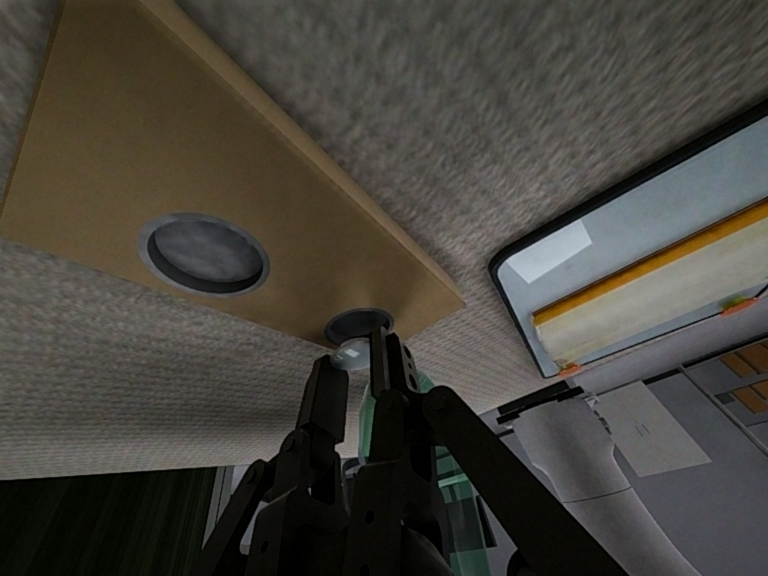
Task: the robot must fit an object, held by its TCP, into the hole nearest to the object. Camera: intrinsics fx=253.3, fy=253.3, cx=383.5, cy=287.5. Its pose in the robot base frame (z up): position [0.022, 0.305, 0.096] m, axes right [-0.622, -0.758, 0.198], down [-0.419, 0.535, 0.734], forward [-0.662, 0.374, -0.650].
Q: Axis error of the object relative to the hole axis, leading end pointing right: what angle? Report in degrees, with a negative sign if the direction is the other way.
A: -1
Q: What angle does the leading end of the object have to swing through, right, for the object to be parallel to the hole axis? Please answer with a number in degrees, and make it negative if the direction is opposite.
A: 1
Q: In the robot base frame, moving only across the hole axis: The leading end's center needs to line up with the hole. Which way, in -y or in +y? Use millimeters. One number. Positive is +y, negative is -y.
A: -4
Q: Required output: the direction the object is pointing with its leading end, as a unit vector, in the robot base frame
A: [0.03, 0.00, -1.00]
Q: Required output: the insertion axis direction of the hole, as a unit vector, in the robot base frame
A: [0.00, 0.00, -1.00]
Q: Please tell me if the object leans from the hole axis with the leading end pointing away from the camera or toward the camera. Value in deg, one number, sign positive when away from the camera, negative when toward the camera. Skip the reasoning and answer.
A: -2
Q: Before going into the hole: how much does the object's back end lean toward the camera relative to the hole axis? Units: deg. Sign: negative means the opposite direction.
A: -2
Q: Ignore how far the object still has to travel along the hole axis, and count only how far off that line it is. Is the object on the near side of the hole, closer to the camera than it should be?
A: No
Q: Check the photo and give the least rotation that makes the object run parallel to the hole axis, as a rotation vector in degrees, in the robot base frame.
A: [0, 2, 0]
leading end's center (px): (356, 346)
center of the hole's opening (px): (360, 329)
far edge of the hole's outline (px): (362, 344)
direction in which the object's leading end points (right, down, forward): [-0.22, -0.75, 0.63]
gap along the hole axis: 9 mm
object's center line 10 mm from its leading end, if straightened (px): (359, 363)
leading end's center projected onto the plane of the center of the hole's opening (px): (354, 332)
